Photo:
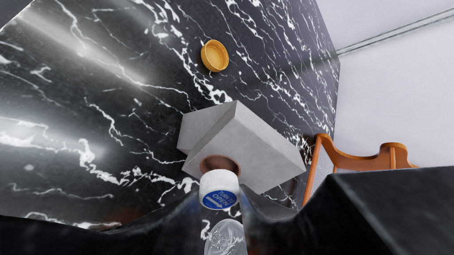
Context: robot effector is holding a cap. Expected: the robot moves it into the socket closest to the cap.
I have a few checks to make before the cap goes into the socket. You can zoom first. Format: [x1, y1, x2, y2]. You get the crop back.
[180, 100, 280, 200]
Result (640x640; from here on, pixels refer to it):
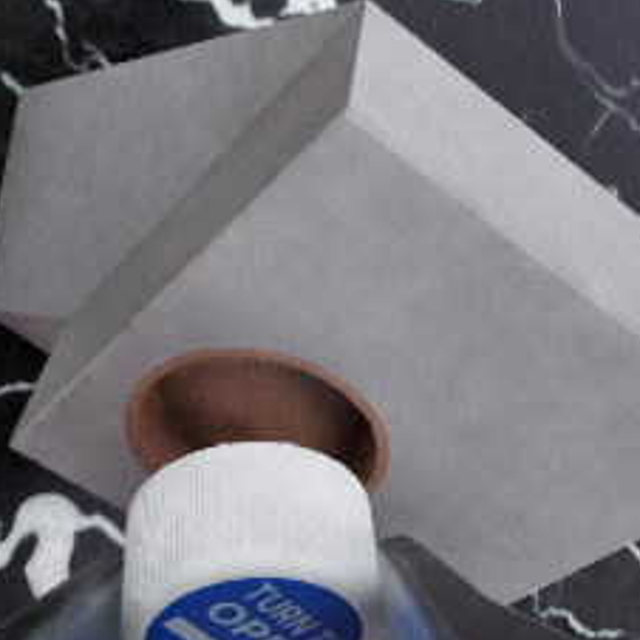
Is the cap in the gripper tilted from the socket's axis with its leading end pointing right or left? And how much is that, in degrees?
left, 12 degrees
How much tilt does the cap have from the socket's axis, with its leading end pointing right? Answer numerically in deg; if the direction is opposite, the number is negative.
-12
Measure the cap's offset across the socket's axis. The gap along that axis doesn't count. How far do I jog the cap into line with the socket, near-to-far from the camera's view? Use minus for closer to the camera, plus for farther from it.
-6.1 mm
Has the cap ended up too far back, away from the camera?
Yes
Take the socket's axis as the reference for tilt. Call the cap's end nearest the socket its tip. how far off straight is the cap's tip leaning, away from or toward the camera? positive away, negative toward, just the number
+2°
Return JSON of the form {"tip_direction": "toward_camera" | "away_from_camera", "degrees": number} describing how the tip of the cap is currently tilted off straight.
{"tip_direction": "away_from_camera", "degrees": 2}
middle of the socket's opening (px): (254, 443)
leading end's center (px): (249, 520)
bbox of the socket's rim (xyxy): [135, 356, 377, 519]
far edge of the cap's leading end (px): (235, 590)
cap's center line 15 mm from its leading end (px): (254, 634)
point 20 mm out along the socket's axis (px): (225, 587)
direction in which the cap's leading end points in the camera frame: [-0.08, -0.57, 0.82]
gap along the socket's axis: 0.0069 m
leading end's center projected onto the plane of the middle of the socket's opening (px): (258, 474)
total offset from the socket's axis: 0.0062 m
